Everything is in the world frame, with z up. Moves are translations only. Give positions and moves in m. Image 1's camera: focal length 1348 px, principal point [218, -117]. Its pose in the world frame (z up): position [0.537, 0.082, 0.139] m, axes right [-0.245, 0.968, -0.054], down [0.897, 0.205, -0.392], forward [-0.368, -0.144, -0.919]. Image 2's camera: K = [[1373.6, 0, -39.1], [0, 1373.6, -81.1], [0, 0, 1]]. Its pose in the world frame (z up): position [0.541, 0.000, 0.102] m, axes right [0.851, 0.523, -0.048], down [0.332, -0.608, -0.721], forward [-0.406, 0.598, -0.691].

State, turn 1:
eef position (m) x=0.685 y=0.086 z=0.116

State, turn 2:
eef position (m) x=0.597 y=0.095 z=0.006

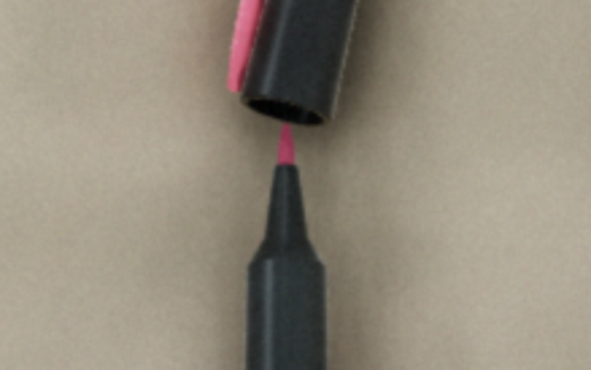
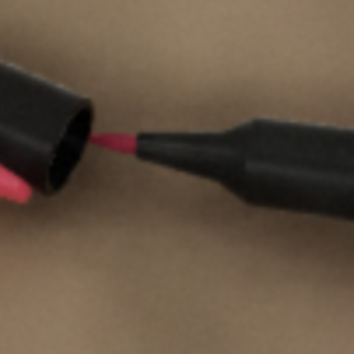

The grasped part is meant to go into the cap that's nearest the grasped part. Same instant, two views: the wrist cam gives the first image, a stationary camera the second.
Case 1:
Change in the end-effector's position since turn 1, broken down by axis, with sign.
x=-0.088 y=0.009 z=-0.110
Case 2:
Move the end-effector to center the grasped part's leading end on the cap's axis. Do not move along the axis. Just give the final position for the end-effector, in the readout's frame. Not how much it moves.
x=0.597 y=0.094 z=0.004
